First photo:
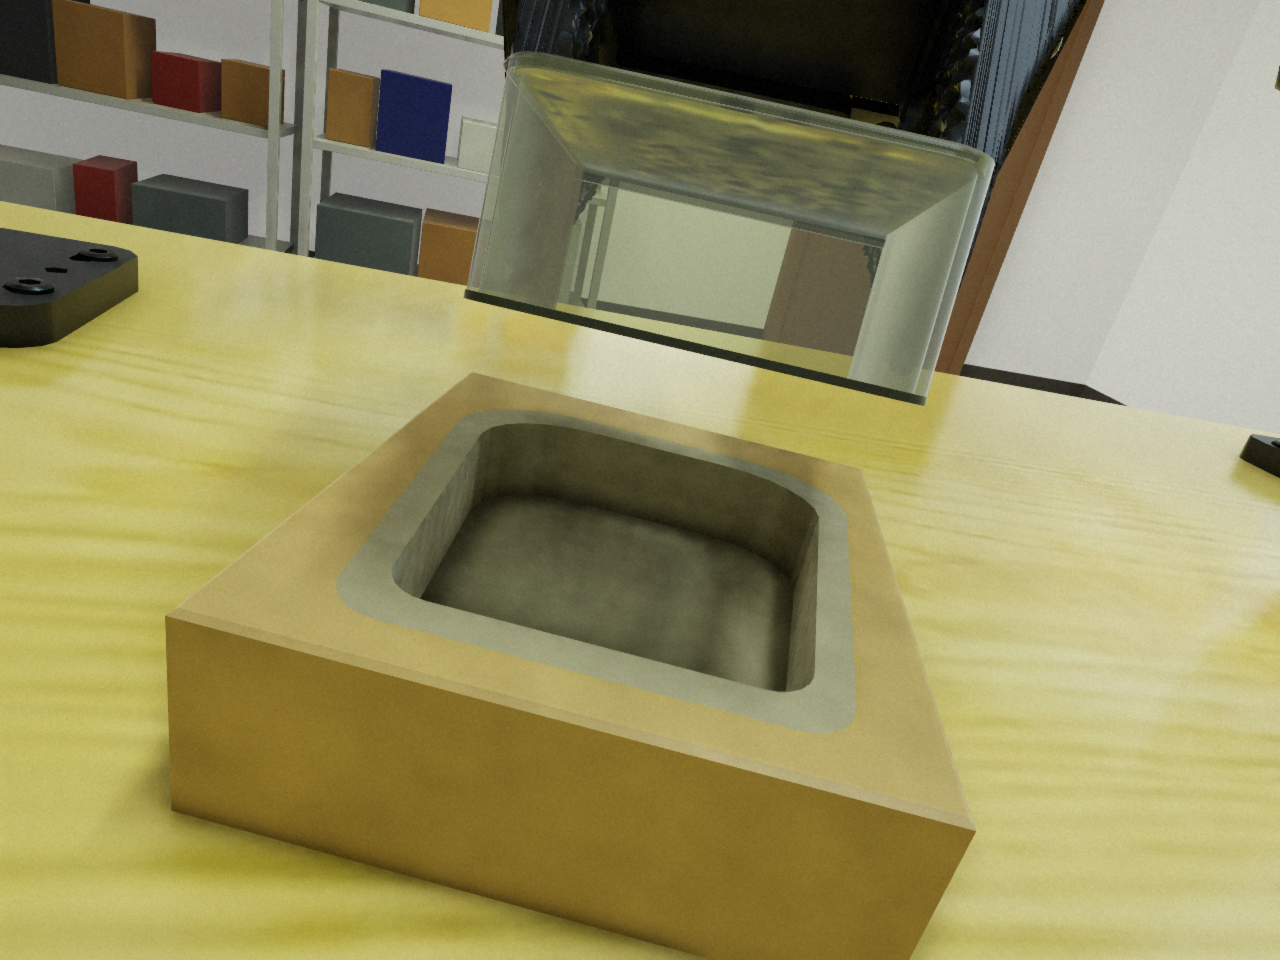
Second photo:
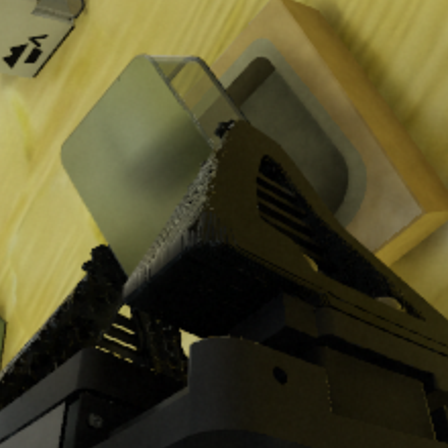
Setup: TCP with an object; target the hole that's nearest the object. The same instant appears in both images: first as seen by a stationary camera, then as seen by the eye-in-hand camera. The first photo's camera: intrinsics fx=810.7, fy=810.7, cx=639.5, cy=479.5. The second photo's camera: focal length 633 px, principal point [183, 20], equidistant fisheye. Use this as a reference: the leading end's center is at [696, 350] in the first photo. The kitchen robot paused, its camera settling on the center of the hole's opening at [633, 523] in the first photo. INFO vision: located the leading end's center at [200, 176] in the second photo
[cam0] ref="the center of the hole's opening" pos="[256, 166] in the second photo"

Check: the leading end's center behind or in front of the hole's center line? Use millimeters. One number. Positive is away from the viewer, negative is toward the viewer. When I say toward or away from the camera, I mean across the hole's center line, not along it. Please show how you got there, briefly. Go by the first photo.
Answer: The first photo: leading end at [696, 350], hole at [633, 523]
The second photo: leading end at [200, 176], hole at [256, 166]
Let g be the gap along the axis, d the offset away from the first photo's camera, and s the offset to the right in the first photo
s ≈ 2.8 mm
In the first photo it looks 24.1 mm out along the axis: 0.89 g + 0.45 d - 0.01 s = 24.1
In the second photo it looks 16.3 mm out along the axis: 0.64 g - 0.51 d + 0.58 s = 16.3
Solving: g = 25.5 mm, d = 3.2 mm
Answer: 3.2
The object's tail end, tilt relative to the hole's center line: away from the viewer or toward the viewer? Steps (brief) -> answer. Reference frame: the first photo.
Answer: If it were straight, the object would be seen about 76° from end-on
It's seen about 89° from end-on
Its tail end leans 89 - 76 = 13° away from the viewer, so its leading end points toward the viewer
Answer: Away
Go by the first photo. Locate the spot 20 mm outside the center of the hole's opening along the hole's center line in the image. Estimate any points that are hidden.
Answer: [664, 390]
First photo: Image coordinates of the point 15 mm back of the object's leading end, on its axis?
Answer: [723, 234]
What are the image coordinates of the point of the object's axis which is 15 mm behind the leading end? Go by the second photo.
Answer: [168, 184]
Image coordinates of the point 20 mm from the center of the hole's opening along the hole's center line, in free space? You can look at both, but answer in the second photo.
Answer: [213, 163]
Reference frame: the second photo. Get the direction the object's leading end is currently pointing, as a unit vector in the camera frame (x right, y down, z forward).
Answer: [0.61, 0.06, 0.79]
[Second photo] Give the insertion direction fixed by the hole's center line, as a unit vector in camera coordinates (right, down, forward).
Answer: [0.72, 0.21, 0.66]
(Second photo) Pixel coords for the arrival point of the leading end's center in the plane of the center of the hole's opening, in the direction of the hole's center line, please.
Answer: [255, 179]
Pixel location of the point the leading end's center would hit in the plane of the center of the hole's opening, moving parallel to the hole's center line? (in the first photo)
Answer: [654, 518]
